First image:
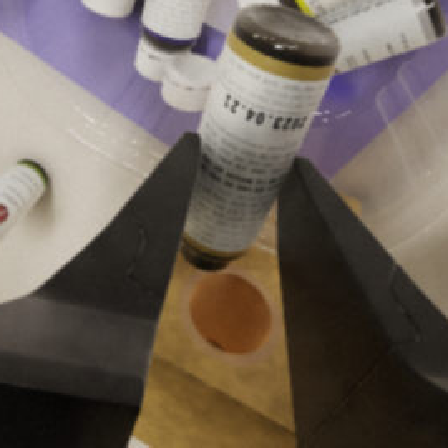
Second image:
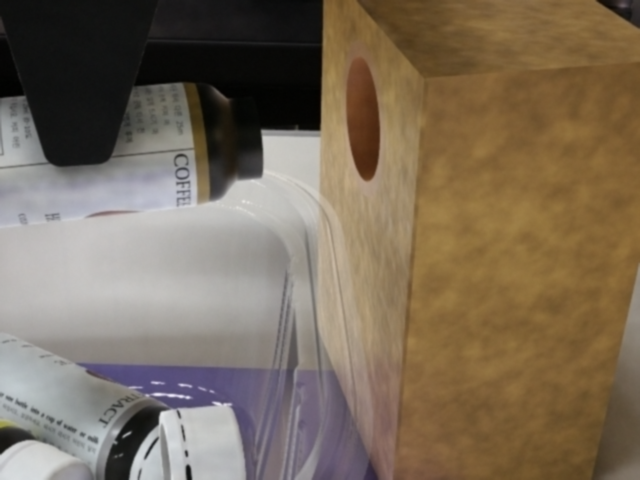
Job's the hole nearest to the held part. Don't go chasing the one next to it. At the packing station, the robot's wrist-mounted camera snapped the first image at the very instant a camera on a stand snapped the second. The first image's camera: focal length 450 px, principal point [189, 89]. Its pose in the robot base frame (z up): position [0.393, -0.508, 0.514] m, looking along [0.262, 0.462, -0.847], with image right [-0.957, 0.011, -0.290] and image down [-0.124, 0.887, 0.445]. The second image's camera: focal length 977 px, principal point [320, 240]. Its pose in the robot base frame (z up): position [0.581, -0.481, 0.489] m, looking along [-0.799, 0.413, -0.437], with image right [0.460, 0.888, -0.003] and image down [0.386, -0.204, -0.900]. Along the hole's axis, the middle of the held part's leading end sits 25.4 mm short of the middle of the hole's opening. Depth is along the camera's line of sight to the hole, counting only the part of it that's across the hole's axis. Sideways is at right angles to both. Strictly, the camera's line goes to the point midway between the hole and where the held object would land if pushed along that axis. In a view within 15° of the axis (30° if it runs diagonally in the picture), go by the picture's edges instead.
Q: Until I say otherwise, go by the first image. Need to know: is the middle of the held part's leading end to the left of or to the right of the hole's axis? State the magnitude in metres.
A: 0.0135 m left

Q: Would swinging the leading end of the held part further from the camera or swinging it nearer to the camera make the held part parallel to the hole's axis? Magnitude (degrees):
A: 1 degree further

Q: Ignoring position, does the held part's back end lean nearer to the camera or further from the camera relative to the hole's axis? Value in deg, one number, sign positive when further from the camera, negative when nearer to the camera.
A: 1
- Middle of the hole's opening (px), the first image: [230, 310]
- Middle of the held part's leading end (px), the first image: [206, 247]
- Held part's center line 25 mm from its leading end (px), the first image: [230, 182]
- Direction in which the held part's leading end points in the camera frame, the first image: [-0.23, 0.84, 0.50]
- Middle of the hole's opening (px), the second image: [362, 119]
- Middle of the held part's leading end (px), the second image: [256, 138]
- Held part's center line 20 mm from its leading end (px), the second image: [152, 148]
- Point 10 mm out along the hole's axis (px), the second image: [316, 123]
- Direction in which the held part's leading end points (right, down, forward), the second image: [0.97, -0.12, 0.19]
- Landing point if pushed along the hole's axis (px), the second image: [381, 127]
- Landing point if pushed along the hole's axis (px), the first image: [186, 300]

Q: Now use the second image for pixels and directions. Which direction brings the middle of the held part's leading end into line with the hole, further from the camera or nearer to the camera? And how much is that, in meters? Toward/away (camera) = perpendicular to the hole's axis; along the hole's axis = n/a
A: 0.0140 m further

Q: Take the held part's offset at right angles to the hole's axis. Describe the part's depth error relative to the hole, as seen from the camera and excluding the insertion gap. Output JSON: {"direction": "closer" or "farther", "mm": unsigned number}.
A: {"direction": "closer", "mm": 14.0}
